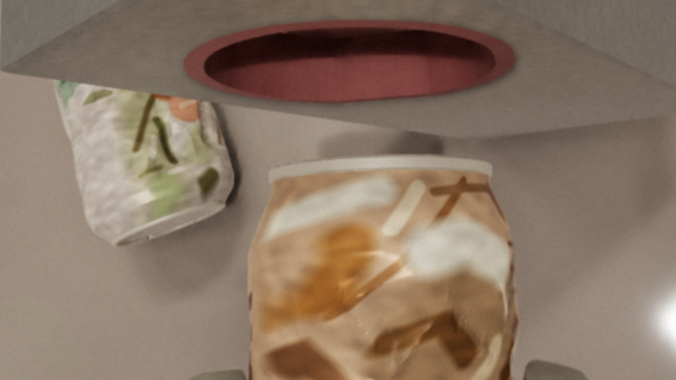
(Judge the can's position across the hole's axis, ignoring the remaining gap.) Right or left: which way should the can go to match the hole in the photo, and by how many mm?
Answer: Left, 6.2 mm
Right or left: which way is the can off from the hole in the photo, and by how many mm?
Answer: Right, 6.2 mm
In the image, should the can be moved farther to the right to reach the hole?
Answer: No
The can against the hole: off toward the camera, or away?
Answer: away
